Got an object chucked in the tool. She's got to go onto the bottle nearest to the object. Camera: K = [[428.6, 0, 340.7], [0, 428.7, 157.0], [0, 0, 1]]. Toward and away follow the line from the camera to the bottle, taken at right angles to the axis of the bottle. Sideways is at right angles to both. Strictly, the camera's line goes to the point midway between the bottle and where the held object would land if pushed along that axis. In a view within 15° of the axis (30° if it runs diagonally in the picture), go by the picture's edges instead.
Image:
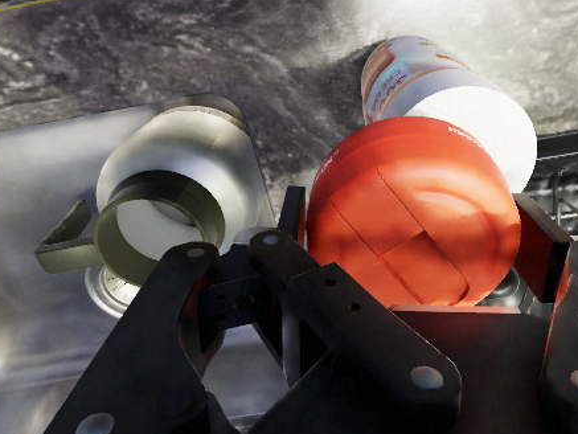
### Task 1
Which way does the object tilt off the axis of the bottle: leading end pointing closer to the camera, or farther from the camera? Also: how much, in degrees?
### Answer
6 degrees closer
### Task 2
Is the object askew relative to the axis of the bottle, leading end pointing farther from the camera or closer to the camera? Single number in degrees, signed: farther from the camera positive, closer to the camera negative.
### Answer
-6
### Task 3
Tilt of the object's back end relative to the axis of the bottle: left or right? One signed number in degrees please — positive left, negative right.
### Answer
3
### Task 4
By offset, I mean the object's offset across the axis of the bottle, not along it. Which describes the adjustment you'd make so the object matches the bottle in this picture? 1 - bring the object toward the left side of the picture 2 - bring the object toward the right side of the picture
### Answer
2
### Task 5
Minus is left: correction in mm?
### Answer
28 mm
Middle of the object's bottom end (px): [402, 202]
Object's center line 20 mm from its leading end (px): [409, 235]
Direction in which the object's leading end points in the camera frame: [-0.01, -0.49, 0.87]
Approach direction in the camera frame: [-0.02, -0.39, 0.92]
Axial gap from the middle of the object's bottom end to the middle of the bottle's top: 19 mm
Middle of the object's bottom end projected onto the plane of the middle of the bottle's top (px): [395, 180]
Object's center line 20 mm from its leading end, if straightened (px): [410, 229]
